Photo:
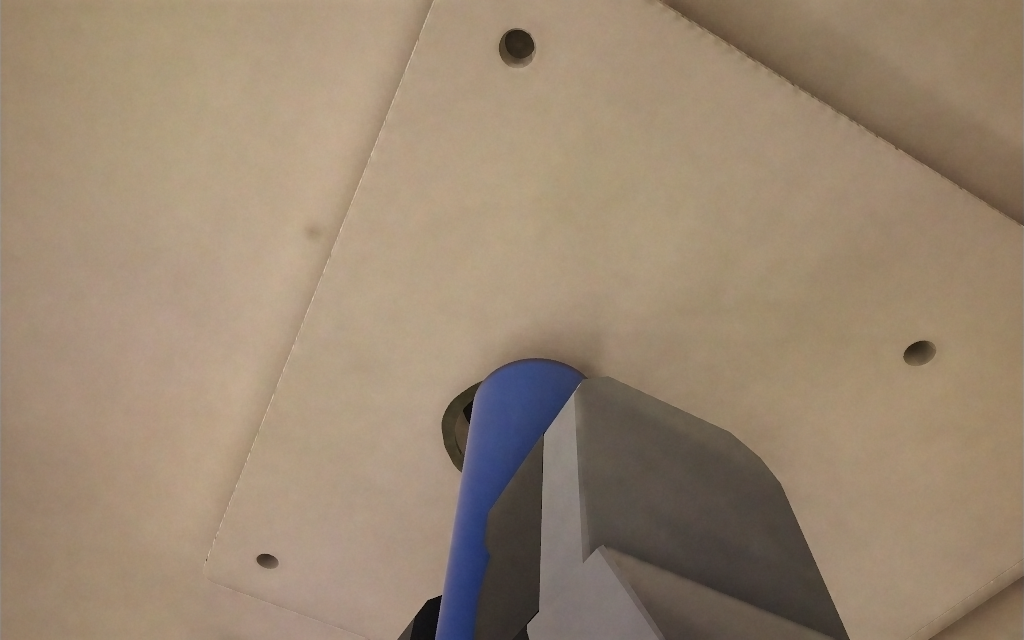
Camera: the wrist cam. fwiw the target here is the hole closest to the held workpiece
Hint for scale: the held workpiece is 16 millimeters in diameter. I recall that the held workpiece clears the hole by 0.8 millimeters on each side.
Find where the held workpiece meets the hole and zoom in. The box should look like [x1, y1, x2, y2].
[410, 170, 760, 520]
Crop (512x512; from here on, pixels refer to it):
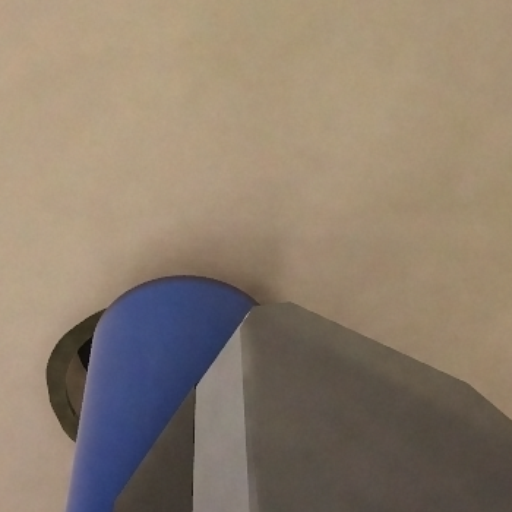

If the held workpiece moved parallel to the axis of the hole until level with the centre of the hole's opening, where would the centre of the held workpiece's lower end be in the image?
x=187, y=310

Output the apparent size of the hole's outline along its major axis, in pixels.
186 px

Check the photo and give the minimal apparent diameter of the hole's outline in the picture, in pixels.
143 px

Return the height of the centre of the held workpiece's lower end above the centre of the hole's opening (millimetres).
5.6 mm

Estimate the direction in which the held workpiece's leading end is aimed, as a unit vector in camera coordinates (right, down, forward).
[0.05, -0.51, 0.86]

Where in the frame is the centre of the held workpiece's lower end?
x=185, y=349

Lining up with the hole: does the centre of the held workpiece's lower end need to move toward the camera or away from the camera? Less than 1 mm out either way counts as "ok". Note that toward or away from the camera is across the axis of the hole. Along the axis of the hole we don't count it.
Away

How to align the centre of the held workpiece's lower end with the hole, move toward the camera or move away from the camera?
Away

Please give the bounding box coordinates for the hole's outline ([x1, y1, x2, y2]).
[65, 316, 251, 461]

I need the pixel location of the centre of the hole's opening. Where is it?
x=157, y=392

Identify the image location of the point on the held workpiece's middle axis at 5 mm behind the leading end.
x=184, y=388

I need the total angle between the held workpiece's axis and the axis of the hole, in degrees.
1.0 degrees
